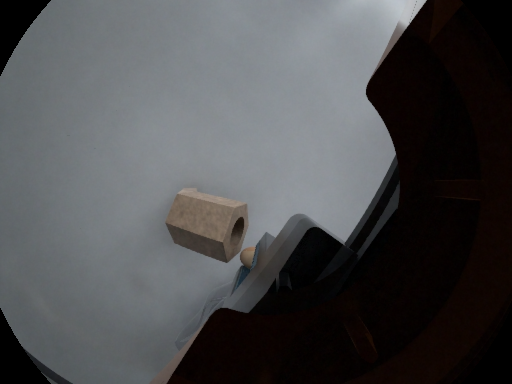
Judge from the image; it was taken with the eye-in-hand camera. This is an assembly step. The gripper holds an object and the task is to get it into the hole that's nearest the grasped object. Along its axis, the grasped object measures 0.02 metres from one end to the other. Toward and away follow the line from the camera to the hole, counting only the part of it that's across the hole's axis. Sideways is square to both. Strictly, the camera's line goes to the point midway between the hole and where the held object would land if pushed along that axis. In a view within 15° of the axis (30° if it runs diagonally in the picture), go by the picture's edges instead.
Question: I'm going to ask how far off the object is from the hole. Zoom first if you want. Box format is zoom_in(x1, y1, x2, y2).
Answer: zoom_in(180, 190, 290, 300)
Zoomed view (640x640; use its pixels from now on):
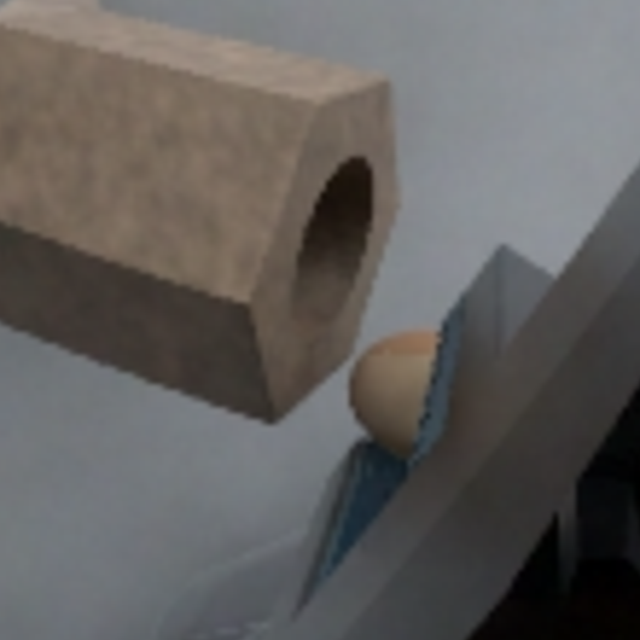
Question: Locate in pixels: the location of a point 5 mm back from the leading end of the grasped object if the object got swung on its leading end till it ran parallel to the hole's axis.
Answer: [402, 387]
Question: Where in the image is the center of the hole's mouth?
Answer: [335, 246]
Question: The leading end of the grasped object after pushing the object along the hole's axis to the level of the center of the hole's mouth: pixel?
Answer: [324, 363]
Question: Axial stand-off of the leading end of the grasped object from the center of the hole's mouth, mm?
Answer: 3.0 mm
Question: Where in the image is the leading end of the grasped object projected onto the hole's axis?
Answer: [365, 255]
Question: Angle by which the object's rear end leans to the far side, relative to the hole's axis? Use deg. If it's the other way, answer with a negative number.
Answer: -2
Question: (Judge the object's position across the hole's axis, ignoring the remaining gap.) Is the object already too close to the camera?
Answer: No
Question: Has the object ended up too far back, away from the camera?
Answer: Yes
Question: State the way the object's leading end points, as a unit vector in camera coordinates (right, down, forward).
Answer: [-0.93, -0.18, 0.33]
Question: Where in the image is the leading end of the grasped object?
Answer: [353, 372]
